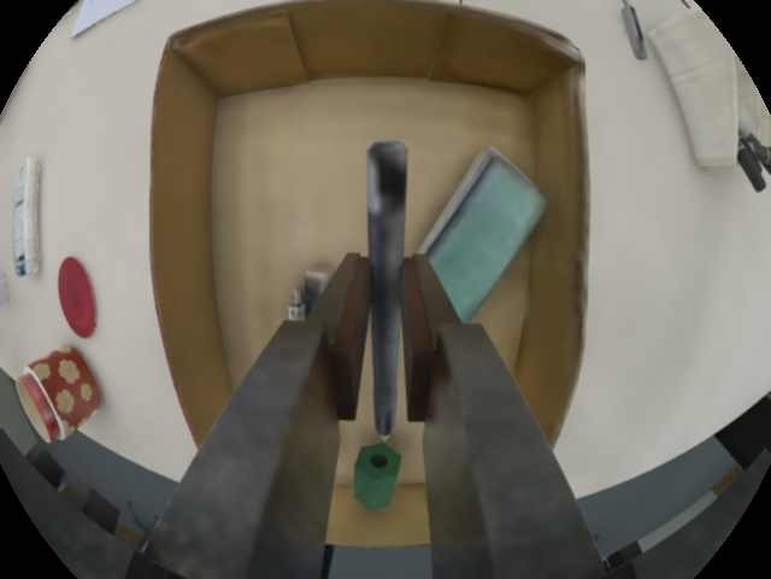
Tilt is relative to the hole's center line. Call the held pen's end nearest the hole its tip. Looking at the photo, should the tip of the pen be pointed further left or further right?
It should be pointed further left.

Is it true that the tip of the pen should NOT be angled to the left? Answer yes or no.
no

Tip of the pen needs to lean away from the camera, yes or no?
No

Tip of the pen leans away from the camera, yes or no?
Yes

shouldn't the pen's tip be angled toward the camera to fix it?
yes

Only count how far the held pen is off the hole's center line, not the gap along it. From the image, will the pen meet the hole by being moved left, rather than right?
Yes

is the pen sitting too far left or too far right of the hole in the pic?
too far right

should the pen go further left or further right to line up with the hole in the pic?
further left

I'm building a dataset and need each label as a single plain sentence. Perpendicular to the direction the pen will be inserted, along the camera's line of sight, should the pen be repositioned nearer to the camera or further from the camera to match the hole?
It should be repositioned further from the camera.

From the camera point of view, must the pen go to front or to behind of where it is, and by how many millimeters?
To behind, 3 mm

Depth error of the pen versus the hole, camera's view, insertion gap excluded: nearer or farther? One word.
nearer
